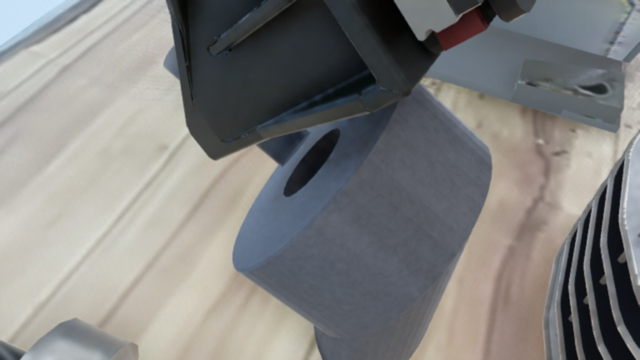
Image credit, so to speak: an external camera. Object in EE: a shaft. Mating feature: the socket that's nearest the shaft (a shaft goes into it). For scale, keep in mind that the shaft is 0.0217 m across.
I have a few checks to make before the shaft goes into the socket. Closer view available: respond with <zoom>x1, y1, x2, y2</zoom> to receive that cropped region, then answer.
<zoom>230, 90, 360, 220</zoom>
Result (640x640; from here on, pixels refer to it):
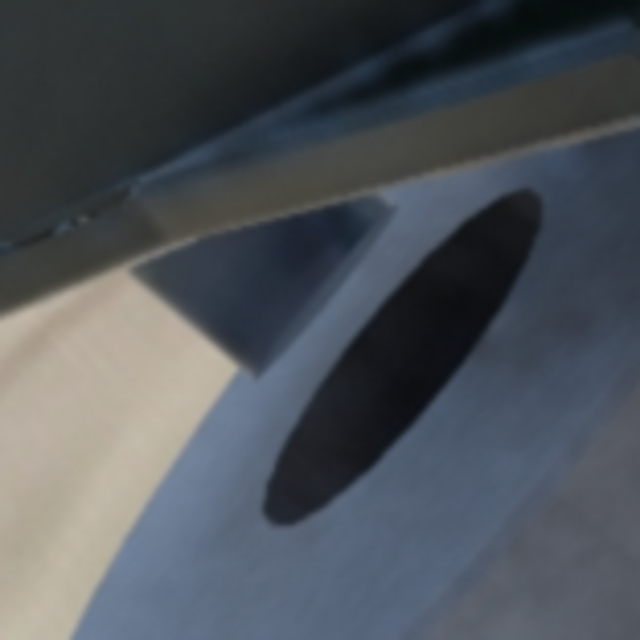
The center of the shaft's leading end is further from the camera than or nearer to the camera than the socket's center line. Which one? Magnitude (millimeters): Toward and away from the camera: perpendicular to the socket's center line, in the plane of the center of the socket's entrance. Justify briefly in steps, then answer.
Leading end at [326, 292], socket at [400, 355]
Gap along the axis ≈ 4.5 mm
Pushed straight in, it lands at [385, 340]
Its miss has a component of 21.1 px further from the camera
Scale that way ≈ 4.09 px/mm
Offset = 21.1 / 4.09 = 5.2 mm
Answer: further, 5.2 mm
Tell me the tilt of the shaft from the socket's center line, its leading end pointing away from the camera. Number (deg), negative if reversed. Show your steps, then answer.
If it were straight, the shaft would be seen about 78° from end-on
It's seen about 94° from end-on
Its rear end leans 94 - 78 = 16° further from the camera, so its leading end points nearer to the camera
Answer: -16
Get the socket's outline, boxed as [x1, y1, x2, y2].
[262, 188, 542, 526]
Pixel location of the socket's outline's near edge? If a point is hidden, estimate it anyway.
[442, 390]
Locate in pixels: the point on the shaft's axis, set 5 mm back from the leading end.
[258, 237]
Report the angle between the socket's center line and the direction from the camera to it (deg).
76 degrees
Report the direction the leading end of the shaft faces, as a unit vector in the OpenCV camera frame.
[0.77, 0.64, 0.00]
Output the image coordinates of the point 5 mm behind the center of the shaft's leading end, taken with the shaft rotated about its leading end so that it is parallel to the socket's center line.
[258, 238]
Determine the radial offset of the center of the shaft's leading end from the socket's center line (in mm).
5.1 mm
